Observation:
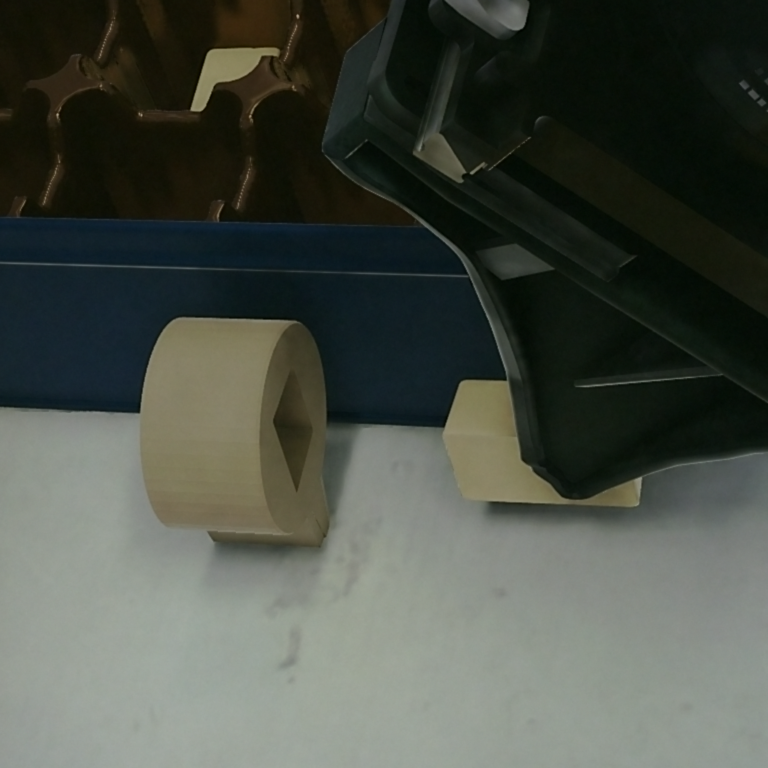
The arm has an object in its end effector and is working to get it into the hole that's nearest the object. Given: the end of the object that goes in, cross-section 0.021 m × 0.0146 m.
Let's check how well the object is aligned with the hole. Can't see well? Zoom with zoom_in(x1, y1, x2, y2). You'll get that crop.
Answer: zoom_in(170, 280, 500, 610)
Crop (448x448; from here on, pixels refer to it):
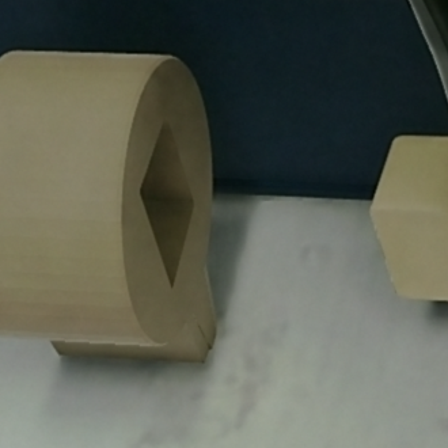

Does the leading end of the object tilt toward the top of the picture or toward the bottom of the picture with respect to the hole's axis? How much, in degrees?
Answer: 1° down

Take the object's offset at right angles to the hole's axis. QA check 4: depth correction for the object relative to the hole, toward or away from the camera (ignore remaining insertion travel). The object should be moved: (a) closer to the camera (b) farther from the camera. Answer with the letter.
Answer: a

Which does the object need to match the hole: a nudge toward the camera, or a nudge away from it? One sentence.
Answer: It needs a nudge toward the camera.

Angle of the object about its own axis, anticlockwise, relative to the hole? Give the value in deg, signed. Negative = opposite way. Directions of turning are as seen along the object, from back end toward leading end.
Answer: 1
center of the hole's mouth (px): (168, 201)
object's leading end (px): (391, 215)
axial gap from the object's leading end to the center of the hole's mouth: 30.6 mm
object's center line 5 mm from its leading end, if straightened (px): (424, 216)
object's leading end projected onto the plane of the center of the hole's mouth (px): (189, 206)
